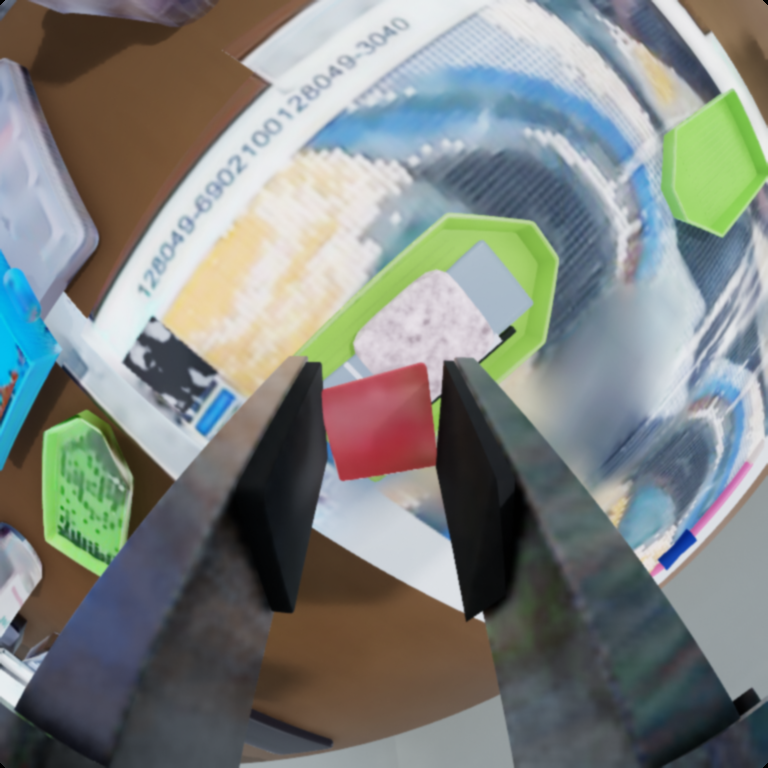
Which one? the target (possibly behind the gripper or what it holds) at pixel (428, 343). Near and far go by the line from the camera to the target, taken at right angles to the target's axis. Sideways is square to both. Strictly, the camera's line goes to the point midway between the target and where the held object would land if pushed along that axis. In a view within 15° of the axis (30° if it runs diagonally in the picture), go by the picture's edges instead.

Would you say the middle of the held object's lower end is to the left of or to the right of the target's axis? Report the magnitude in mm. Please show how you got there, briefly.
Leading end at (379, 423), target at (428, 343)
Gap along the axis ≈ 30.6 mm
Pushed straight on, it lands at (371, 379)
Its miss has a component of 66.5 px to the left
Scale that way ≈ 3.52 px/mm
Offset = 66.5 / 3.52 = 18.9 mm
=> left, 18.9 mm
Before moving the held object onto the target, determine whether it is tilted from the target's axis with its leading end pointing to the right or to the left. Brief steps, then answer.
Leading end at (379, 423)
10 mm back along its center line: (379, 449)
If it were straight, that would be at (383, 446)
The difference has a component of 5.4 px to the left
At about 5.35 px/mm, that's 5.4 / 5.35 = 1.0 mm
Its tail end leans asin(1.0 / 10) = 6° that way, so its leading end points to the right
=> right
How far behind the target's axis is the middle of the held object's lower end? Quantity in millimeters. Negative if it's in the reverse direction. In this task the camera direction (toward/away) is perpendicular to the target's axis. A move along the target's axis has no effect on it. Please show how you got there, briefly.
Leading end at (379, 423), target at (428, 343)
Gap along the axis ≈ 30.6 mm
Pushed straight on, it lands at (371, 379)
Its miss has a component of 6.9 px away from the viewer
Scale that way ≈ 3.37 px/mm
Offset = 6.9 / 3.37 = 2.0 mm
=> 2.0
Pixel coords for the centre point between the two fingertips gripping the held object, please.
(380, 412)
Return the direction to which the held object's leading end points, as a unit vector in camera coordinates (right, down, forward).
[-0.01, -0.39, 0.92]
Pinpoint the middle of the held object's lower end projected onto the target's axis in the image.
(457, 376)
